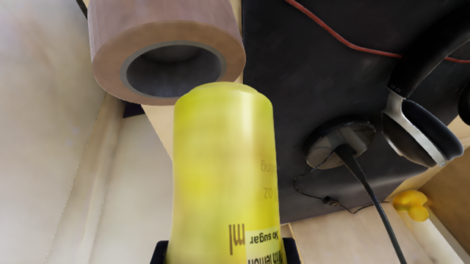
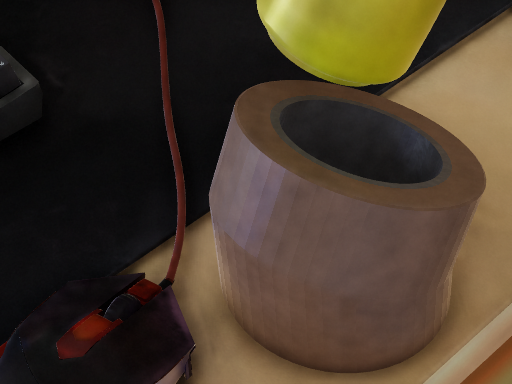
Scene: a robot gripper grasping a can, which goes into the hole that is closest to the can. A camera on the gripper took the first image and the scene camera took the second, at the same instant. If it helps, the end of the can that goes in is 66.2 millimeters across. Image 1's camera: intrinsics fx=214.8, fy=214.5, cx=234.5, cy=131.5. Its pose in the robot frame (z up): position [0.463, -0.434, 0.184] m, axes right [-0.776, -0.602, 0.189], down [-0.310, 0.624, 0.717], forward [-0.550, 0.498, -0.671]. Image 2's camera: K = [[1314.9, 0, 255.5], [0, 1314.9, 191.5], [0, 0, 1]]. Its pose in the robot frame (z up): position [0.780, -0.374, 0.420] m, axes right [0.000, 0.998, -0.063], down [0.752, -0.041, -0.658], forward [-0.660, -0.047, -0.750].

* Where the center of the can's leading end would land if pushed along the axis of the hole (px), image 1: x=215, y=65
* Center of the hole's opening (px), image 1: x=177, y=76
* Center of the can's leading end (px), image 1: x=223, y=99
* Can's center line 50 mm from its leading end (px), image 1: x=224, y=172
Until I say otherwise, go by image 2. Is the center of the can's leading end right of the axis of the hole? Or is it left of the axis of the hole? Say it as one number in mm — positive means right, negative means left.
-26
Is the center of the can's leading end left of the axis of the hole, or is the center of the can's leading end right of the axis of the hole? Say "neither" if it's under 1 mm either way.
Left
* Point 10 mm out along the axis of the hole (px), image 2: x=369, y=117
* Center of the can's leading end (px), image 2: x=323, y=46
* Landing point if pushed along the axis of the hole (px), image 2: x=304, y=107
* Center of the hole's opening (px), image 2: x=361, y=139
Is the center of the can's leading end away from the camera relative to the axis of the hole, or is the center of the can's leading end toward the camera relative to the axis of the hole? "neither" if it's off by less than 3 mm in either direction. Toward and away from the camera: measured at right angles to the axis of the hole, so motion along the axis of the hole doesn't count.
Away
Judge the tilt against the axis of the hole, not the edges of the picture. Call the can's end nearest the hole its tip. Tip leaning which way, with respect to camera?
Away from the camera.
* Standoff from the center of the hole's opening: 27 mm
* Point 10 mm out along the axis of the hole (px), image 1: x=179, y=88
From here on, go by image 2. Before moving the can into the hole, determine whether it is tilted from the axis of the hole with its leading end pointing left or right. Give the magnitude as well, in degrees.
Left, 10°
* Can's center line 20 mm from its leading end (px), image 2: x=345, y=6
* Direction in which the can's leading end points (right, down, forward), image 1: [-0.02, -0.96, 0.27]
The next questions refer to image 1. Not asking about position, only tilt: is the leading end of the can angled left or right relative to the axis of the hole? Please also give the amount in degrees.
Right, 13°
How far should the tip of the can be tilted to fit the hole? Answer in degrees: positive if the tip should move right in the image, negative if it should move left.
-13°
